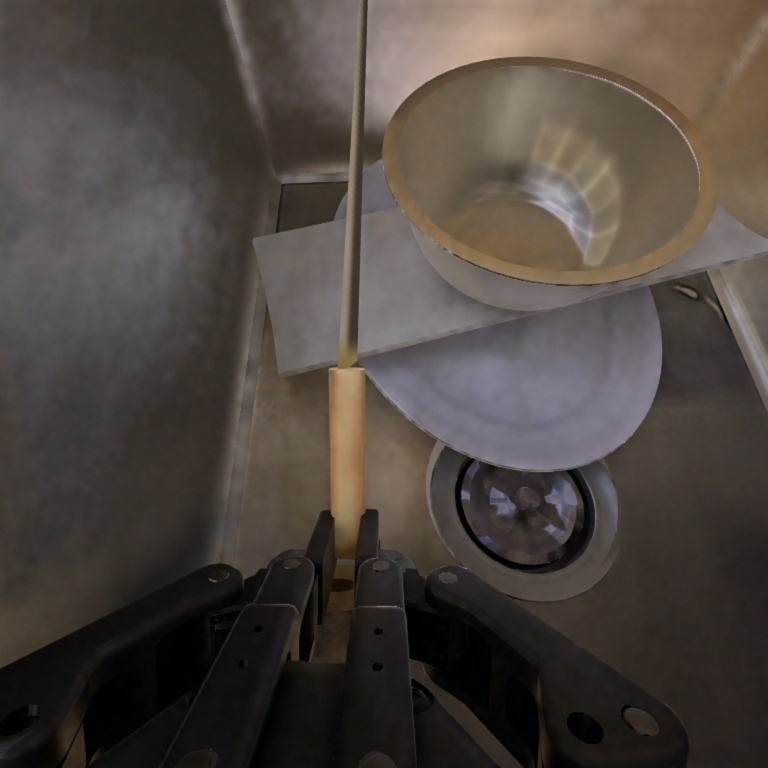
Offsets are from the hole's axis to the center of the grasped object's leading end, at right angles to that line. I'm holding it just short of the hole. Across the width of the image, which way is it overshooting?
To the right.

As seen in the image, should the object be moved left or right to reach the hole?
Left

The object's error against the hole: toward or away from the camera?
Away

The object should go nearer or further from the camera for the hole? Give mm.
Nearer, 3 mm.

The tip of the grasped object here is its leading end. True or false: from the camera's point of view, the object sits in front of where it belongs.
False

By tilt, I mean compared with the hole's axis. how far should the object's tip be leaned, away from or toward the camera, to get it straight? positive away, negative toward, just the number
-14°

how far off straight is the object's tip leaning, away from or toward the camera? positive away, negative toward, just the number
+14°
